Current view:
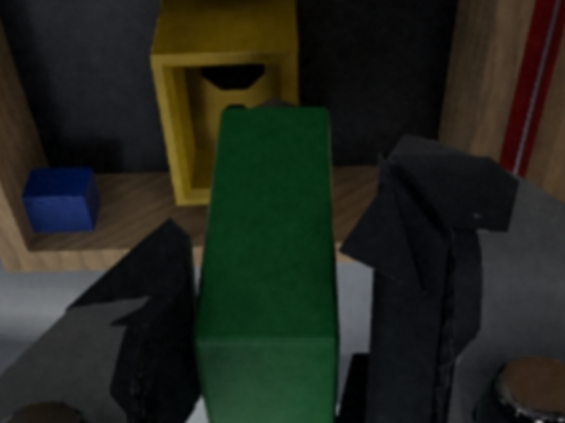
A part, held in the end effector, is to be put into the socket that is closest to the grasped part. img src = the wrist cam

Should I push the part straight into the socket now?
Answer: Not yet. Shift the part 9 mm left and 3 mm to the far side. Then slide it straight in.

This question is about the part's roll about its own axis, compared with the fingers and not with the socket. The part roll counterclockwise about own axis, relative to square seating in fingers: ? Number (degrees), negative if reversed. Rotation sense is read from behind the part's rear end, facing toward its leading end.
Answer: 0

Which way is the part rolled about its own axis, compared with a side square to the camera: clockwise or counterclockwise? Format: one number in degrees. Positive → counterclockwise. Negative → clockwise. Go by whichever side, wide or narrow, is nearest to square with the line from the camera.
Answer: +3

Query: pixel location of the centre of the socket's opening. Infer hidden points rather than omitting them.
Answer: (232, 135)

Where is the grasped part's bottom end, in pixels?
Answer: (277, 142)

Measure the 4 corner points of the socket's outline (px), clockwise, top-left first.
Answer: (164, 66), (285, 62), (289, 194), (186, 197)

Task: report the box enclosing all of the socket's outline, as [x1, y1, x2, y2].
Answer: [164, 62, 289, 197]

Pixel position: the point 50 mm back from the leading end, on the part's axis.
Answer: (270, 362)

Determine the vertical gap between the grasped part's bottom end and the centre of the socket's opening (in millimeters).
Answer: 5 mm

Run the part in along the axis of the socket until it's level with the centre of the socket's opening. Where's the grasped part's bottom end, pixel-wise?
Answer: (277, 126)

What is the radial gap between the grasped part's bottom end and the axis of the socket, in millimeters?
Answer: 9 mm
